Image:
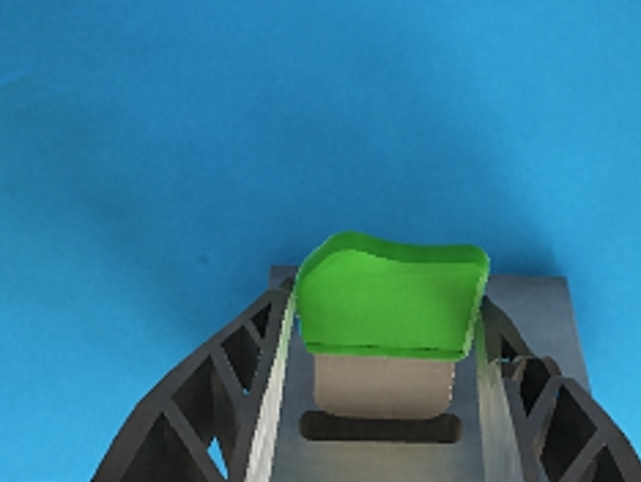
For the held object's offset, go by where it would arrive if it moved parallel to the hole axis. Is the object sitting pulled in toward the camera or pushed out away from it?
Pushed out away from the camera, 1.8 mm.
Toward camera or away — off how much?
1.8 mm away from the camera.
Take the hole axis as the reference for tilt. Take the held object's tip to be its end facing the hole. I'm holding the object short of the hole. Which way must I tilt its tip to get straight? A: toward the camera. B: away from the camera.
A
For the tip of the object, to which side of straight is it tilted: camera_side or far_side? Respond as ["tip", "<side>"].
["tip", "far_side"]
